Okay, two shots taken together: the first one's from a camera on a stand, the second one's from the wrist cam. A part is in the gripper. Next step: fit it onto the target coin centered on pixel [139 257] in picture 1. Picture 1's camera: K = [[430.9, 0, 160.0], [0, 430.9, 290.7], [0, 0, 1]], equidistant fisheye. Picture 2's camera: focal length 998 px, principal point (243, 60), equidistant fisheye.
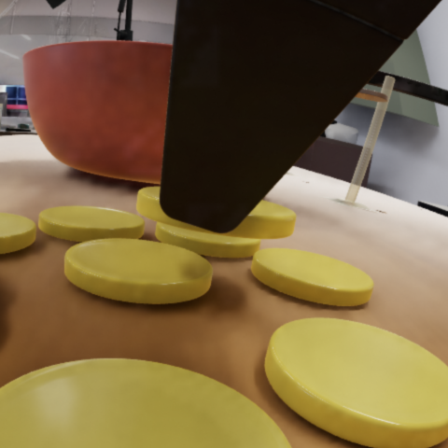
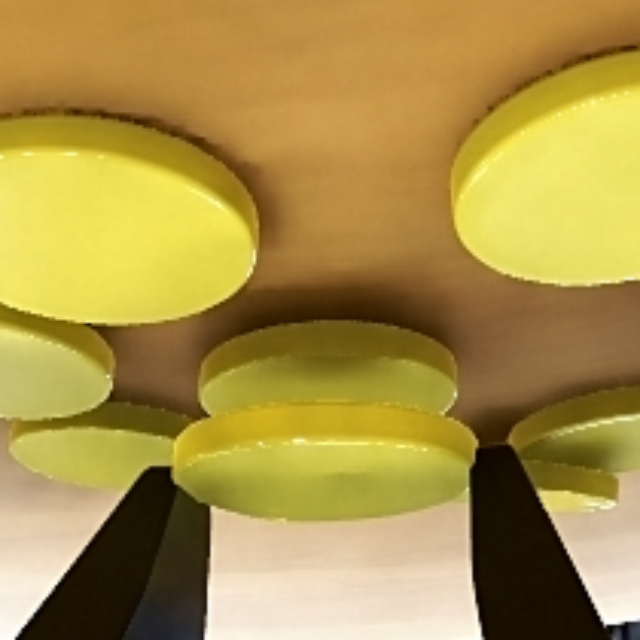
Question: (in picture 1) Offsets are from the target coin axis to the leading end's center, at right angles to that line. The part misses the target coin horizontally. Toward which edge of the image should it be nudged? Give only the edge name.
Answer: left

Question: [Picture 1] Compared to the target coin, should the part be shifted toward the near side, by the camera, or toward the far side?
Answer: Toward the far side, 2.5 mm.
